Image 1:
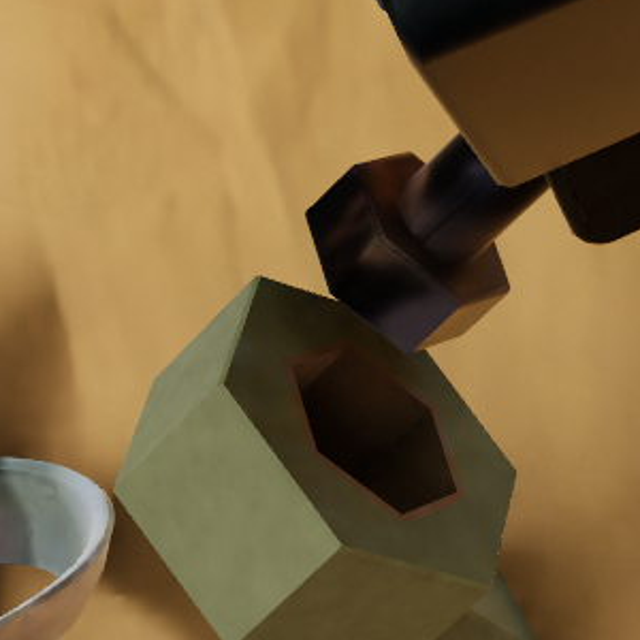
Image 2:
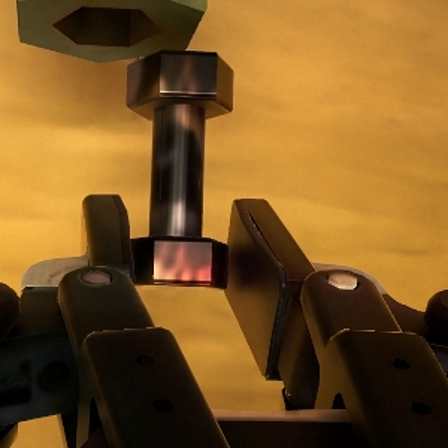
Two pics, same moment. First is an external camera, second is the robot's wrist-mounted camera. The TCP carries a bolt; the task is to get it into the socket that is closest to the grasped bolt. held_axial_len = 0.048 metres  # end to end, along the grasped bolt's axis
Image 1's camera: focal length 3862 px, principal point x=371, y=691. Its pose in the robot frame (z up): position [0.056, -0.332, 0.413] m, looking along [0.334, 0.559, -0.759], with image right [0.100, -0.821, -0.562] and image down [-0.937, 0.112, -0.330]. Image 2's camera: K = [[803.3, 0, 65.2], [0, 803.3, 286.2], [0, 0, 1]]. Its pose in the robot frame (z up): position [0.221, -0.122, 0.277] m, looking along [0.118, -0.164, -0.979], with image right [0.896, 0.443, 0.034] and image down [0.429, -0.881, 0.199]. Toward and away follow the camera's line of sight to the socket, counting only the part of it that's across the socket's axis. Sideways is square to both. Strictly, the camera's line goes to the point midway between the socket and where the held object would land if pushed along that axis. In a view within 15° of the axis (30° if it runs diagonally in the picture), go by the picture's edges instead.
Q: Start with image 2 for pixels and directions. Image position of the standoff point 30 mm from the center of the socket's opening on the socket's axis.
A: x=101, y=166
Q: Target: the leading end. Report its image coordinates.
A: x=180, y=62
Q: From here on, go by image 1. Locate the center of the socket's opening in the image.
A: x=375, y=429
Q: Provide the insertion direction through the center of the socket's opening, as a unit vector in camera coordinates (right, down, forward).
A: [-0.61, 0.55, 0.57]
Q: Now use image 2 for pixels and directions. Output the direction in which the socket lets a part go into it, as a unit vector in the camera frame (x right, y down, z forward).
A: [0.04, -1.00, 0.07]
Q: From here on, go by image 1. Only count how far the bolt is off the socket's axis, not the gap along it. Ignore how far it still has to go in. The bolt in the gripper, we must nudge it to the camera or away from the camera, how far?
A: To the camera, 11 mm.
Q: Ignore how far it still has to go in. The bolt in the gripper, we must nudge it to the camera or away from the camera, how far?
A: To the camera, 11 mm.
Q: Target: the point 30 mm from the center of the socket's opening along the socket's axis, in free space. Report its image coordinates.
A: x=549, y=263
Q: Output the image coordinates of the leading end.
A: x=376, y=281
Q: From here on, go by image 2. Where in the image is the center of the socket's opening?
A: x=107, y=28
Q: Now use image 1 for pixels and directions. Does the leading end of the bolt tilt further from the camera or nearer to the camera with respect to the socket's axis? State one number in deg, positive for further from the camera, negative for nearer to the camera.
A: -1
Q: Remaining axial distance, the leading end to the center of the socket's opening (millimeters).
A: 7 mm
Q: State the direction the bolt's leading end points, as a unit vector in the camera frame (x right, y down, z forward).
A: [-0.63, 0.54, 0.55]
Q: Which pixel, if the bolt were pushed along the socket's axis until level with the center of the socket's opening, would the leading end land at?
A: x=339, y=317
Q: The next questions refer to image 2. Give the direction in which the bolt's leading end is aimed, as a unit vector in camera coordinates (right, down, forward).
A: [0.04, -1.00, 0.05]
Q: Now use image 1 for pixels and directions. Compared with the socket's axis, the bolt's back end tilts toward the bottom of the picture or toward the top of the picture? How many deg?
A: down, 1°
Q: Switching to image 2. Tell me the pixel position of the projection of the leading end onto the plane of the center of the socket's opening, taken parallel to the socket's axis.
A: x=181, y=31
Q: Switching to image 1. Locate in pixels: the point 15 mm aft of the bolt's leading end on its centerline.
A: x=463, y=199
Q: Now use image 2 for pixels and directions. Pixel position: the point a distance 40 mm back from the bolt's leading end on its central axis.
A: x=174, y=249
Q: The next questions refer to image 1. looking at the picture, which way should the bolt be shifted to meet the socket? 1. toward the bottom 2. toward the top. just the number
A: 1
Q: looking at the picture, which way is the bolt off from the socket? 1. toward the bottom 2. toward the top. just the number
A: 2
